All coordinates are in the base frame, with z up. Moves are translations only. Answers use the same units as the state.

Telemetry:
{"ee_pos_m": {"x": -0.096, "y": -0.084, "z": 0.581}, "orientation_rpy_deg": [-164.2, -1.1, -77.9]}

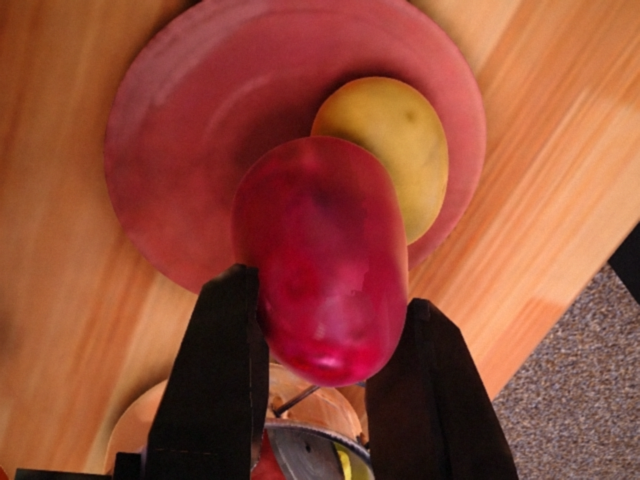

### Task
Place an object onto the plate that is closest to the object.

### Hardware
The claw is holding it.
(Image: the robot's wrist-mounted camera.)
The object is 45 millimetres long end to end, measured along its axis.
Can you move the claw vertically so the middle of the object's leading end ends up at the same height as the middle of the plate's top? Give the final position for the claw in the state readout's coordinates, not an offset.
{"x": -0.096, "y": -0.084, "z": 0.553}

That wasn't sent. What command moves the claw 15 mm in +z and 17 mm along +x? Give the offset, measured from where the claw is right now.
{"x": 0.017, "y": 0.000, "z": 0.015}
